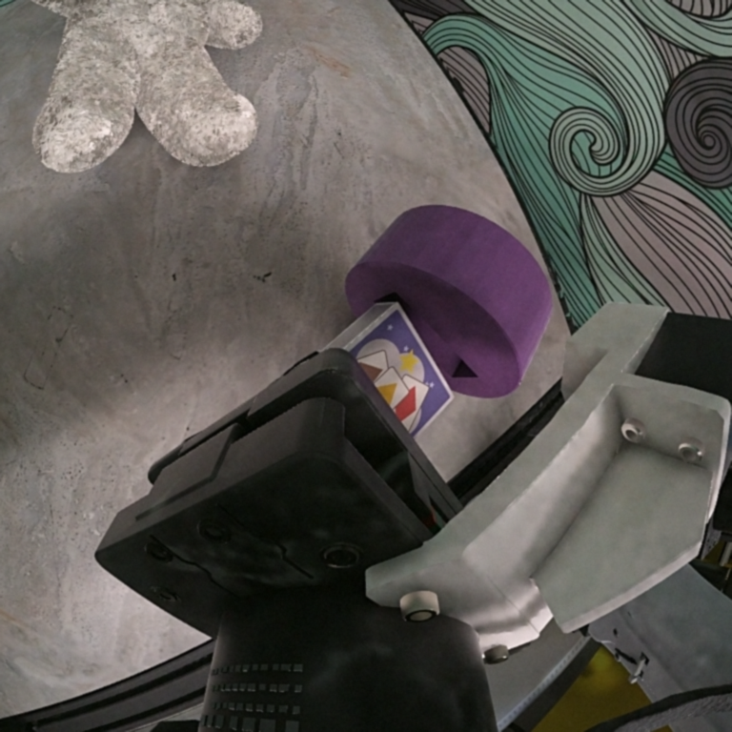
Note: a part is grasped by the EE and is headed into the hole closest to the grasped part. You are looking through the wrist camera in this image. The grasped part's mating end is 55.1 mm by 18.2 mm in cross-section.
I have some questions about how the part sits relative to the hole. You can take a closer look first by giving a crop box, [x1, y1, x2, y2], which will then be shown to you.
[330, 270, 510, 450]
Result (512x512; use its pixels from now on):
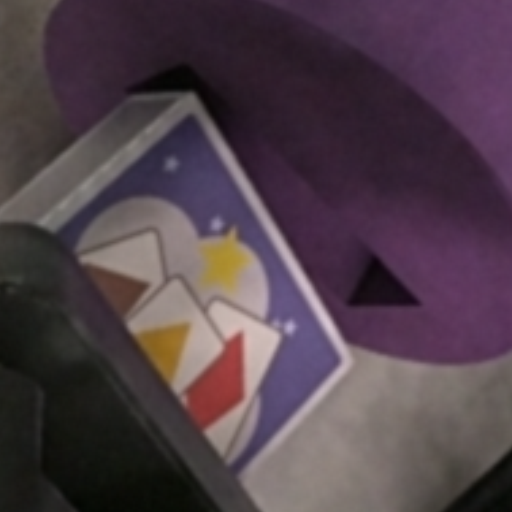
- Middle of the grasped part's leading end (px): (250, 228)
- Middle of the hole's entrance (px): (276, 197)
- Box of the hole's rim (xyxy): [122, 61, 423, 306]
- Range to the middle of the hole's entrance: 17.0 cm
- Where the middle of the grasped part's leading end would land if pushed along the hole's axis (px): (273, 195)
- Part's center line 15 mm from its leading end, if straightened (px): (201, 301)
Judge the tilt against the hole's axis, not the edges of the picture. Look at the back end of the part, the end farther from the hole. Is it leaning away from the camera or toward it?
Toward it
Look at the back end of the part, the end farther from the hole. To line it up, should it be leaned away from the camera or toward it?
Away
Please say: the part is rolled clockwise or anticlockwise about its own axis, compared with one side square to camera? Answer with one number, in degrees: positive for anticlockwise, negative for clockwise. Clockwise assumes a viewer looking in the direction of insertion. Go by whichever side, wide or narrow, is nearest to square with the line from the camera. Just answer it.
-28
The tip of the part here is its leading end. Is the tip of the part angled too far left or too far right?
Too far right
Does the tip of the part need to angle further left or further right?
Further left
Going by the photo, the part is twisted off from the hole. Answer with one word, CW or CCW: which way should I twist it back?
CCW
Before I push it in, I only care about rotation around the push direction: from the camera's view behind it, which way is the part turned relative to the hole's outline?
Clockwise
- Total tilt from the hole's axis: 11°
